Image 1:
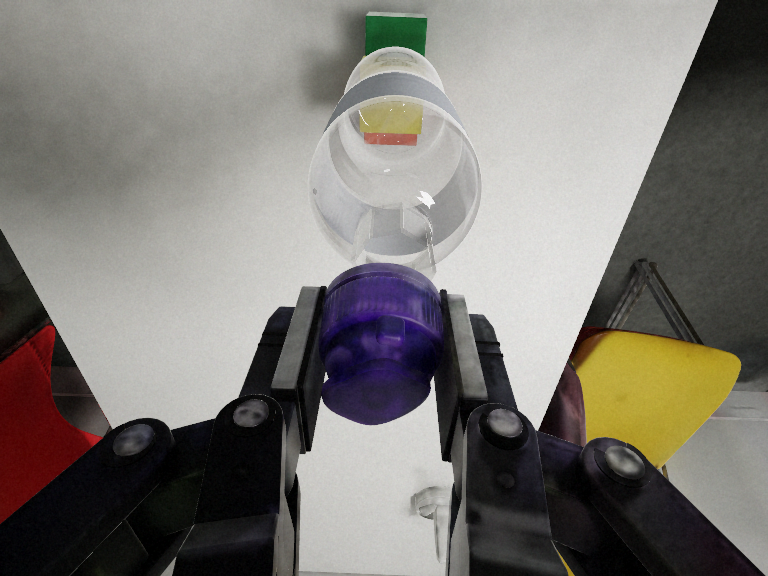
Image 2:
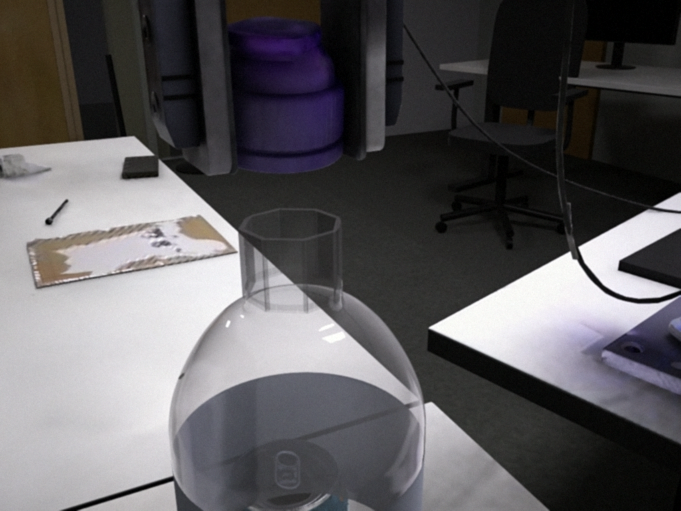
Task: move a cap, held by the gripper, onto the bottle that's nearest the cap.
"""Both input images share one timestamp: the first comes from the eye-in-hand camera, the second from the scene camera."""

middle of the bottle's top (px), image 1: (394, 267)
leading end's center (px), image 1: (382, 306)
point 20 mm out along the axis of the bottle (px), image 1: (394, 307)
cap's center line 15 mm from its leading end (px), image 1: (380, 351)
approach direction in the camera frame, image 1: [0.02, -0.59, 0.81]
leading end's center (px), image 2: (276, 148)
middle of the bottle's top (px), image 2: (290, 222)
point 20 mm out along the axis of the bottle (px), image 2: (287, 144)
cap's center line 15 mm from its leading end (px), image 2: (276, 86)
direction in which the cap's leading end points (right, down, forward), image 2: [-0.05, 0.87, 0.49]
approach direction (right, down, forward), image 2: [0.01, 0.93, 0.37]
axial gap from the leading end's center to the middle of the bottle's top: 19.5 mm
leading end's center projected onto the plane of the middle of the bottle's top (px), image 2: (279, 225)
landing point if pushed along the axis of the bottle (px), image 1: (383, 267)

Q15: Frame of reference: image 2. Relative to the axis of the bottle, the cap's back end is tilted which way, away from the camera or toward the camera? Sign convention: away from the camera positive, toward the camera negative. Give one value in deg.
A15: -7.7

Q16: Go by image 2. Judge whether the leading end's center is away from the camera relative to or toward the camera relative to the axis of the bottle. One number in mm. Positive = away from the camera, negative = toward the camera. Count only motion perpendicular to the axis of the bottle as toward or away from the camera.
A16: -1.5

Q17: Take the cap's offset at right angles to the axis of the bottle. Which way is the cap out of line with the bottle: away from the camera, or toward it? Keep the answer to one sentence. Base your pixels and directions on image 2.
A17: It is out of line toward the camera.

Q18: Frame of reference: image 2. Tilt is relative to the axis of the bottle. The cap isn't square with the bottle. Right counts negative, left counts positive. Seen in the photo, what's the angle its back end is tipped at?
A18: -2.7°

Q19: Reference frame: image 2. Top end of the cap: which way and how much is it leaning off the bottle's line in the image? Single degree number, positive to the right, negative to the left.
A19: 2.7°

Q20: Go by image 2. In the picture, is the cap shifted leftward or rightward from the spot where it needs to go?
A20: It's shifted leftward.

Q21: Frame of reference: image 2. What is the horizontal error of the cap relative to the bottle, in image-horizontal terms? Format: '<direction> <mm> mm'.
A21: left 2.8 mm

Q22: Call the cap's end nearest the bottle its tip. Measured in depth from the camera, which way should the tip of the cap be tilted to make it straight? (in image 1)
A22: Away from the camera
